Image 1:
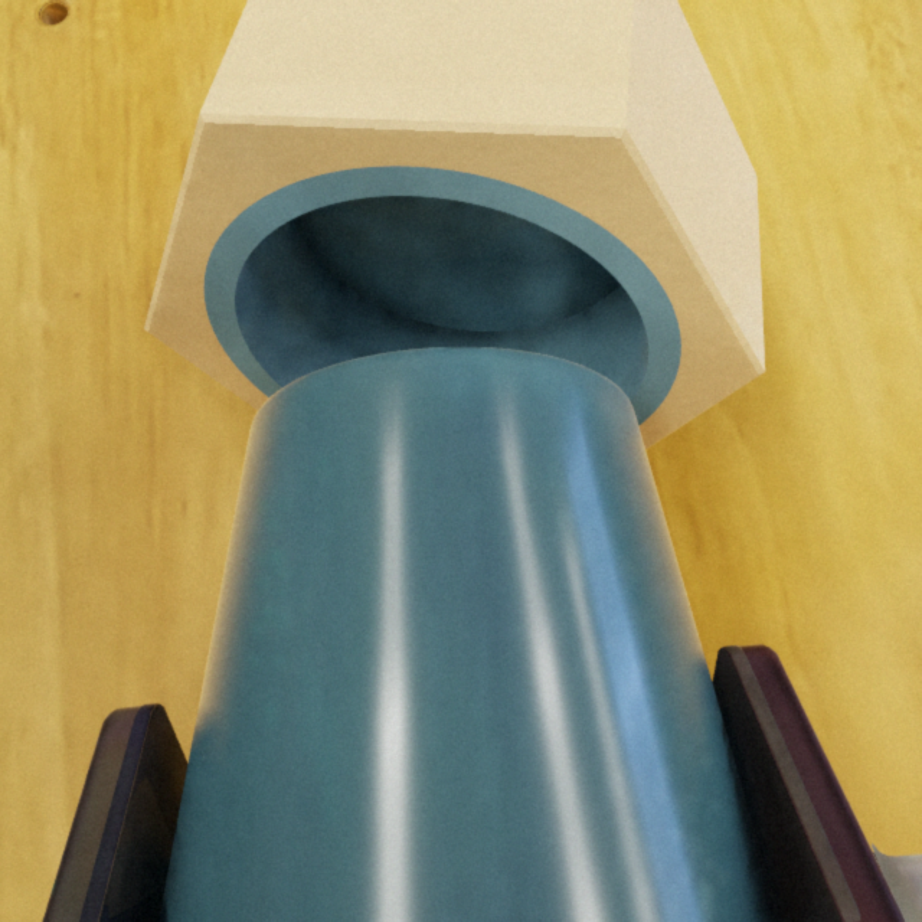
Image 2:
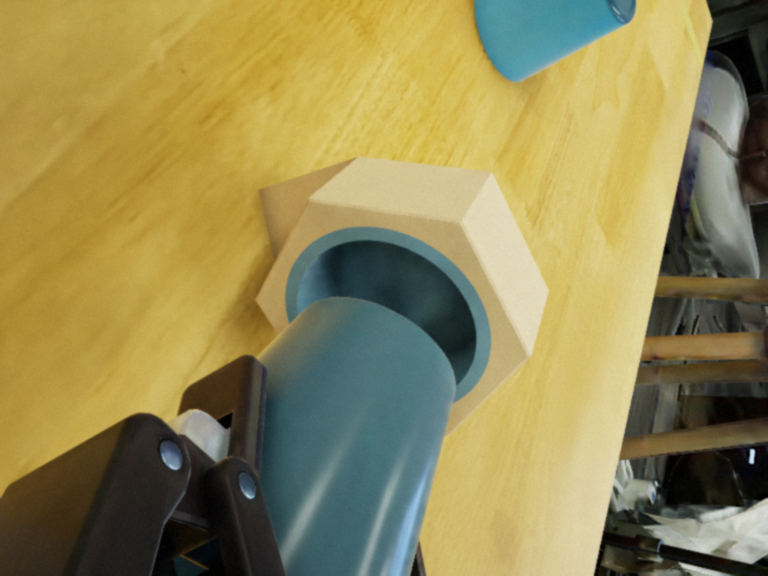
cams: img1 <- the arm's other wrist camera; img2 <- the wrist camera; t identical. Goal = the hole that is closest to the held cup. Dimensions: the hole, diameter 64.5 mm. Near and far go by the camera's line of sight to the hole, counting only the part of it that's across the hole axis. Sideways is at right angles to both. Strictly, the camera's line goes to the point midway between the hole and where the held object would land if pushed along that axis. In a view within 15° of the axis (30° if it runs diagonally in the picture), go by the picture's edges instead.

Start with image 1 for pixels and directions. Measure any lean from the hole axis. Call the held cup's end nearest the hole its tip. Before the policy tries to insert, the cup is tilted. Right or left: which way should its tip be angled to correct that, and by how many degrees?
Right, 12 degrees

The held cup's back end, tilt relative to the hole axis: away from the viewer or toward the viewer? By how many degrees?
Away, 9°

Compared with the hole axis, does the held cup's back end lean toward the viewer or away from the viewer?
Away

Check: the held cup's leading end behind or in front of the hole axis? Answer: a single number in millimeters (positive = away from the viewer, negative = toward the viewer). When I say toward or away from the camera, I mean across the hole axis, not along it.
-3

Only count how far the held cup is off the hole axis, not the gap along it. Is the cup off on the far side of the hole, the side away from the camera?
No

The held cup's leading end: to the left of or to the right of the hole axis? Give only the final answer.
Right

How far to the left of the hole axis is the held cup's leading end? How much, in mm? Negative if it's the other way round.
-3
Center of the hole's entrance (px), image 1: (439, 352)
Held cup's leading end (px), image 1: (443, 425)
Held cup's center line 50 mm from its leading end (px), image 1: (461, 788)
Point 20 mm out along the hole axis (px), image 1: (418, 462)
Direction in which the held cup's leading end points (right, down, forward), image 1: [-0.05, -0.95, 0.32]
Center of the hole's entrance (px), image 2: (382, 326)
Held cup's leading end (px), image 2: (376, 357)
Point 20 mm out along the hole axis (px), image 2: (360, 361)
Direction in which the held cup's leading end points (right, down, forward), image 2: [0.41, -0.67, 0.62]
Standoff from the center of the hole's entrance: 15 mm
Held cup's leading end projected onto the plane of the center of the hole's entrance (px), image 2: (391, 332)
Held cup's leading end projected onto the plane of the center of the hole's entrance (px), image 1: (457, 346)
